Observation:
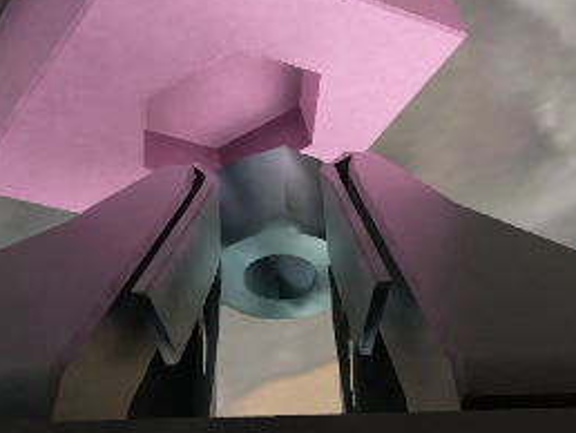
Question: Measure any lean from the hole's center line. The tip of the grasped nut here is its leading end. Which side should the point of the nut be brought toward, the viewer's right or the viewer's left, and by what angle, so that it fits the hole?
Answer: The viewer's left, 11.2°
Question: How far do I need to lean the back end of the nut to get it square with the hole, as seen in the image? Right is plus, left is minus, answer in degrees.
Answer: 11.2°
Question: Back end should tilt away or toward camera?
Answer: away
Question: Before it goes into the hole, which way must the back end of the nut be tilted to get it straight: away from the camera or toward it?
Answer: The back end must be tilted 2.4° away from the camera.
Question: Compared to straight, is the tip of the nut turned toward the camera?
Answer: No
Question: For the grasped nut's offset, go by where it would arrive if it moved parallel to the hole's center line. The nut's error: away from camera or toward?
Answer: Away from the camera.
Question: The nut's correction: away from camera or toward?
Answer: Toward the camera.
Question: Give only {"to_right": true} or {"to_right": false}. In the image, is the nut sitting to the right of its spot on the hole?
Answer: {"to_right": true}
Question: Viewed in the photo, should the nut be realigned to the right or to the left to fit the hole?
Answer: Left
